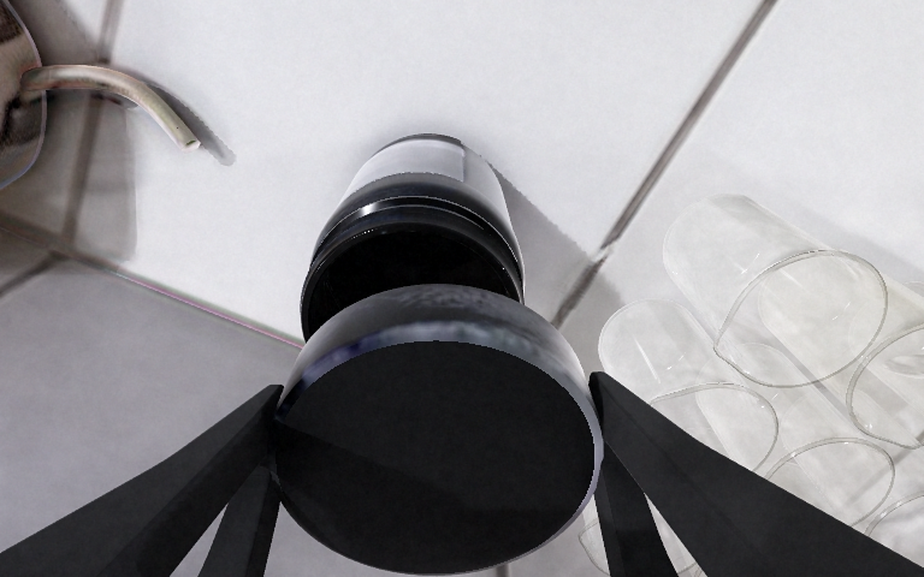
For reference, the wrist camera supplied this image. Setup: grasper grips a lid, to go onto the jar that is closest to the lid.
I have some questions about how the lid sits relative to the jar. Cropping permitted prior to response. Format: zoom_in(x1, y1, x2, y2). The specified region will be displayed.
zoom_in(220, 7, 790, 577)
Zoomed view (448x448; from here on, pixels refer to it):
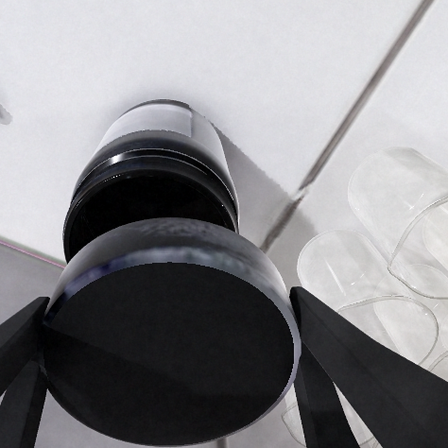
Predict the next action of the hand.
Shift the lid 8 mm left and 5 mm closer to the camera. Then guide it straight on.
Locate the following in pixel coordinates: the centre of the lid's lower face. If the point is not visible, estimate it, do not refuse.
[171, 320]
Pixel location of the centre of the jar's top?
[150, 251]
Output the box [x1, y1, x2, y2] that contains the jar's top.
[62, 169, 237, 320]
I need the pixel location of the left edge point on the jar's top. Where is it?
[61, 244]
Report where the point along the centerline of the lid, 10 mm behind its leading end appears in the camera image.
[170, 345]
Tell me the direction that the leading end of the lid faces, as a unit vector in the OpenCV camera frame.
[-0.02, -0.47, 0.88]
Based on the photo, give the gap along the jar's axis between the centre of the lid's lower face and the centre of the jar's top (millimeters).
28
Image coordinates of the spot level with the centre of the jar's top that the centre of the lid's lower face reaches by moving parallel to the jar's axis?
[173, 265]
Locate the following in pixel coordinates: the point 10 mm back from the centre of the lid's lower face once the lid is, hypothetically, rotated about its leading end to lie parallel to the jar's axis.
[170, 345]
